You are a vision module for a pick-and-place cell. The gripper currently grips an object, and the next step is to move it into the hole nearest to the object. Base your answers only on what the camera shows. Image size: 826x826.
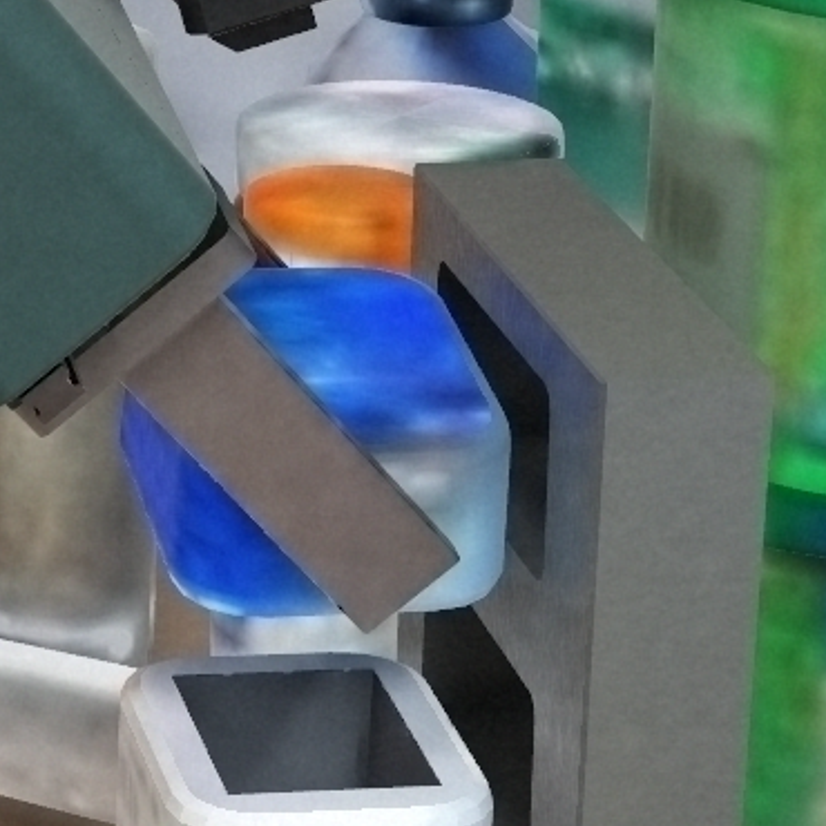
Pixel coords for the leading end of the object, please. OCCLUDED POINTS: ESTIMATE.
[472, 428]
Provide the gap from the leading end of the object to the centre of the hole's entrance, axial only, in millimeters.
3.3
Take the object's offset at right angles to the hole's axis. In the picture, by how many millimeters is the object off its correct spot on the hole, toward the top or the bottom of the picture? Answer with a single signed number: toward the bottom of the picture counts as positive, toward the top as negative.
+1.9 mm
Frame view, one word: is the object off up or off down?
down
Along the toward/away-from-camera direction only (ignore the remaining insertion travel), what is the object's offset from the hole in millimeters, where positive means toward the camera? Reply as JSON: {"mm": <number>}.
{"mm": 3.0}
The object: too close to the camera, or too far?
Too close
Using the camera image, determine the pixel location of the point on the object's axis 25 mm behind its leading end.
[312, 439]
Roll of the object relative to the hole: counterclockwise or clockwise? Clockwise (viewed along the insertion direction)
Clockwise
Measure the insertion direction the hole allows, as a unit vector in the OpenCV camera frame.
[0.97, -0.07, 0.21]
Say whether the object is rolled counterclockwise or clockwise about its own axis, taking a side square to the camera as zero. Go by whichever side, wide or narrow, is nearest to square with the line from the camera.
Clockwise
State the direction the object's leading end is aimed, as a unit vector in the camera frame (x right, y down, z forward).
[0.97, -0.08, 0.21]
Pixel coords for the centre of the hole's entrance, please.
[488, 415]
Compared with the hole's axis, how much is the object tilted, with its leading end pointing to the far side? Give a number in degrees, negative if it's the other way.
0
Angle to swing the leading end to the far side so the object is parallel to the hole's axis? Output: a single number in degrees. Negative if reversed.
0
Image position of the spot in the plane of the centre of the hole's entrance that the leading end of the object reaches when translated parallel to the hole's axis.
[493, 427]
